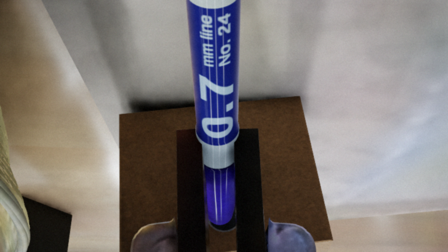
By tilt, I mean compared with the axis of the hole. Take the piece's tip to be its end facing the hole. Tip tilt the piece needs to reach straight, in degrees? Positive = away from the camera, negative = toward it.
+3°
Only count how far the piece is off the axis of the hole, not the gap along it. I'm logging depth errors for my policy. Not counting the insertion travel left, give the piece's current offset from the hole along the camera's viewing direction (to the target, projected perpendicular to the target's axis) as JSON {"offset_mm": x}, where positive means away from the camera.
{"offset_mm": -6}
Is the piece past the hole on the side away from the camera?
No
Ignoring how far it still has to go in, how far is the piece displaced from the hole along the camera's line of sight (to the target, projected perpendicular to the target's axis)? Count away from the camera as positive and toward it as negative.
-6 mm
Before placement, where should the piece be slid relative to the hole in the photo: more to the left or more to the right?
It should be slid more to the right.
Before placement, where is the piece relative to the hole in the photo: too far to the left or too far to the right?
It's too far to the left.
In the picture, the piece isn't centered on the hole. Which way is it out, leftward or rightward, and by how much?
Leftward, 2 mm
